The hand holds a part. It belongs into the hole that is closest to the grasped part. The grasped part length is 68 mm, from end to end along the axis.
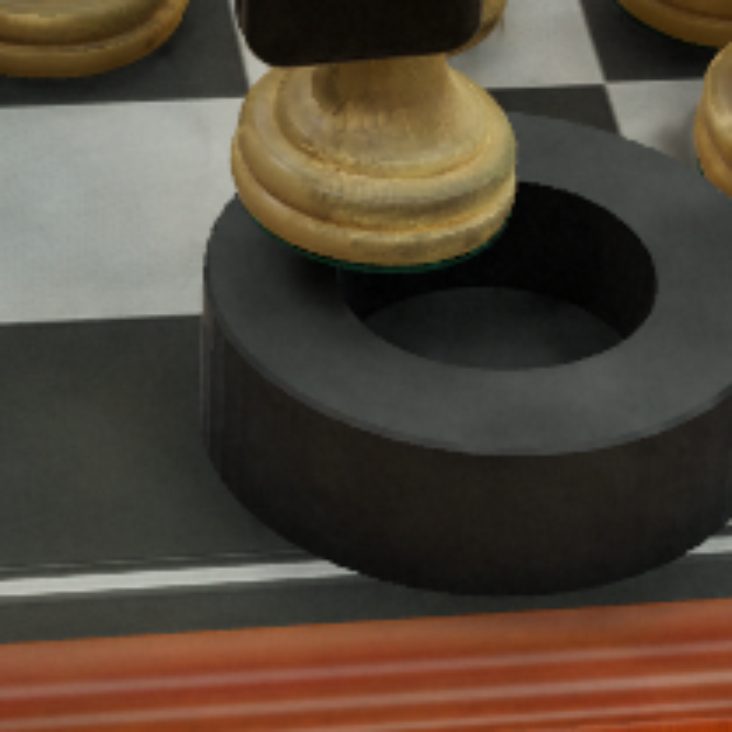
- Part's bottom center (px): (371, 187)
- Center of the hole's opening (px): (495, 272)
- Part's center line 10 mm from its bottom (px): (381, 105)
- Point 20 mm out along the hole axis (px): (507, 107)
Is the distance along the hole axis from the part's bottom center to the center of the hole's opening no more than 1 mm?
No
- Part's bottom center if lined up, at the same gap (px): (500, 207)
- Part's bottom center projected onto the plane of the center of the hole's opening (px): (368, 252)
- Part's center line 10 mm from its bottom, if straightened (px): (376, 104)
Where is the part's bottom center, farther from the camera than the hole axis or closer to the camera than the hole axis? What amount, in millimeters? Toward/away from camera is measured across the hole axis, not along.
Farther, 1.9 mm
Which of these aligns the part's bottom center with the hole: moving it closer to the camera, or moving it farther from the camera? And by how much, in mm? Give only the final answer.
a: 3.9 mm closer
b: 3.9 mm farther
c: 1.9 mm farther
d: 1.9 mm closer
d
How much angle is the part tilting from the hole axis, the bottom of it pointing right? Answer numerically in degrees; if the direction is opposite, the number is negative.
-3
